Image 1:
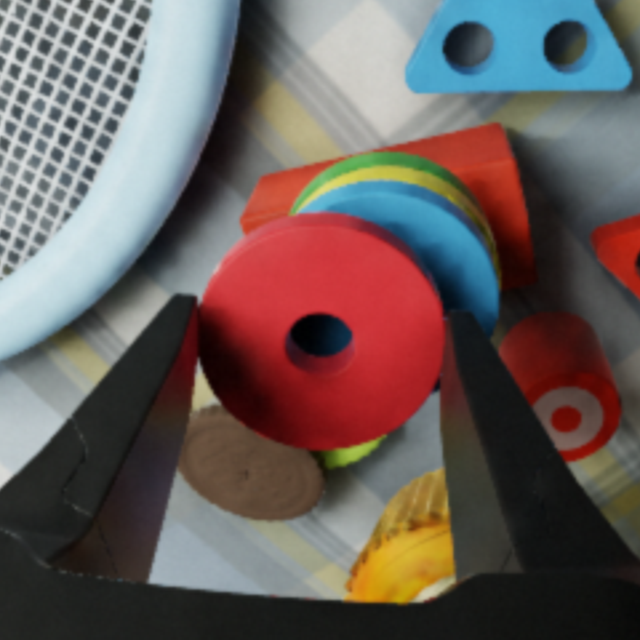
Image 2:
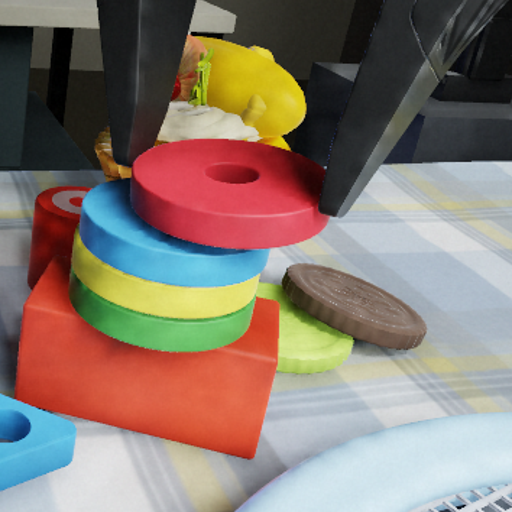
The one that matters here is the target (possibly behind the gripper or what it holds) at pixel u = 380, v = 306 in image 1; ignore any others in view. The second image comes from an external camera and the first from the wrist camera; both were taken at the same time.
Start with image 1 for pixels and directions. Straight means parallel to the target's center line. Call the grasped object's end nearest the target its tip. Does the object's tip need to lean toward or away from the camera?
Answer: It needs to lean toward the camera.

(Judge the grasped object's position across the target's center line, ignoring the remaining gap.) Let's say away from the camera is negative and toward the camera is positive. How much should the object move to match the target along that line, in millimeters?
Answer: +4 mm

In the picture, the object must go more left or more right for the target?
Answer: More right

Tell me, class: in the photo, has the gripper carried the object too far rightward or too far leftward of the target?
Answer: It has carried it too far leftward.

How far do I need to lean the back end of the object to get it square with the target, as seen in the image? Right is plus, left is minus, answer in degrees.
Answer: -3°

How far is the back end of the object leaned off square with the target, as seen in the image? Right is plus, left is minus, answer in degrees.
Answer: 3°
